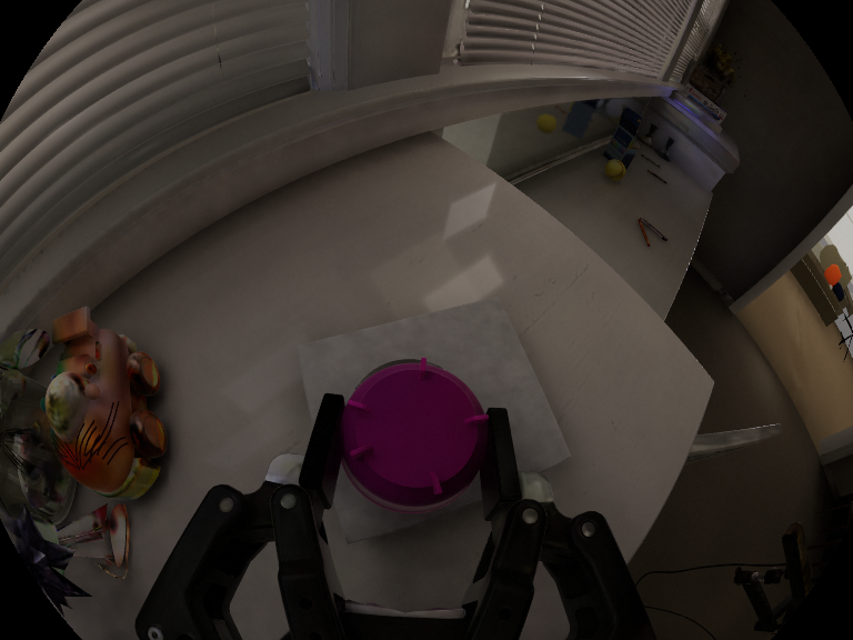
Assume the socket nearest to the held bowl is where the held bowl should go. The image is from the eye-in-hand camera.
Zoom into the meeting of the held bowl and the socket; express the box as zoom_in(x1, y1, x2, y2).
zoom_in(230, 270, 590, 630)
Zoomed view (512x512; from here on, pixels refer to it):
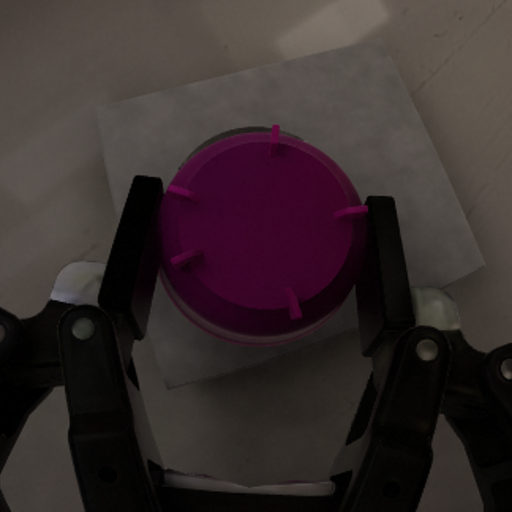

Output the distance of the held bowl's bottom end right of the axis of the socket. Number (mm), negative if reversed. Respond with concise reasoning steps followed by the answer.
Lower end at (258, 244), socket at (258, 211)
Gap along the axis ≈ 23.5 mm
Pushed straight in, it lands at (253, 253)
Its miss has a component of 4.7 px left
Scale that way ≈ 2.93 px/mm
Offset = 4.7 / 2.93 = 1.6 mm
Final answer: -1.6

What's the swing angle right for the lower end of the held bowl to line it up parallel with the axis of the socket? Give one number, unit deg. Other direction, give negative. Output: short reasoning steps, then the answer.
Lower end at (258, 244)
30 mm back along its center line: (265, 223)
If it were straight, that would be at (267, 226)
The difference has a component of 2.1 px left
At about 4.41 px/mm, that's 2.1 / 4.41 = 0.5 mm
Its top leans asin(0.5 / 30) = 1° that way, so its lower end points right
Final answer: -1

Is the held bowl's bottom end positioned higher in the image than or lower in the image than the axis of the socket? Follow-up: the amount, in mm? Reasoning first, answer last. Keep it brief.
Lower end at (258, 244), socket at (258, 211)
Gap along the axis ≈ 23.5 mm
Pushed straight in, it lands at (253, 253)
Its miss has a component of 42.4 px down in the image
Scale that way ≈ 2.84 px/mm
Offset = 42.4 / 2.84 = 14.9 mm
Final answer: 14.9 mm lower

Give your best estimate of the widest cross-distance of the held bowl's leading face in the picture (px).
204

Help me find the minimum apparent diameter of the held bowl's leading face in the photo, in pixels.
196

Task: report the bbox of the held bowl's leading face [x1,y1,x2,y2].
[154, 148, 358, 346]

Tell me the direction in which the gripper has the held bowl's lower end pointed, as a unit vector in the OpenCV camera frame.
[-0.10, 0.51, 0.86]

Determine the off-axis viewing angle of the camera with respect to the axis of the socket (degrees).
13

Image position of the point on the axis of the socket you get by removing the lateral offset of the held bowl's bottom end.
(264, 195)
